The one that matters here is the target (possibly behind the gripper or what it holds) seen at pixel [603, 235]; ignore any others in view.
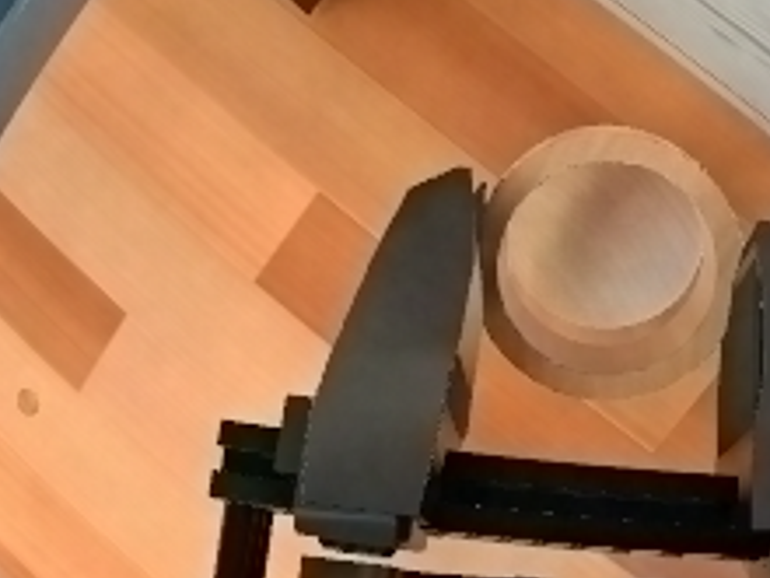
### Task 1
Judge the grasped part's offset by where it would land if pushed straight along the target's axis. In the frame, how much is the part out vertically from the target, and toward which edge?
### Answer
1.3 mm, toward the bottom edge
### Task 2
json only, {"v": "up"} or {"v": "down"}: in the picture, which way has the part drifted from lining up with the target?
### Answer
{"v": "down"}
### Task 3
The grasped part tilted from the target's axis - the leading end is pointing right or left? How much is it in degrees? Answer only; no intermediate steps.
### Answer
1° left
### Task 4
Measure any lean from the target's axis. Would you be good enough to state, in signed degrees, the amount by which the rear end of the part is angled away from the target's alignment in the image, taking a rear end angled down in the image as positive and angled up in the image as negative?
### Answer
+8°
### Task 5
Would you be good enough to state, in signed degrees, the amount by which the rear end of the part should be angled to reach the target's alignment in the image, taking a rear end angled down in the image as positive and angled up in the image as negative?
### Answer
-8°
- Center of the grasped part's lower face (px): (605, 250)
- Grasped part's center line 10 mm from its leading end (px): (606, 263)
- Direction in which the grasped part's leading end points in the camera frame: [-0.02, -0.18, 0.98]
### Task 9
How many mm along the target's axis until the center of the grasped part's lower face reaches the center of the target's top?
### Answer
Hard to tell from nearly end-on: about 18 to 37 mm. A look from the side would help.
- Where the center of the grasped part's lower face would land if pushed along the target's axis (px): (603, 242)
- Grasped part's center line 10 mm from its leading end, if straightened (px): (605, 254)
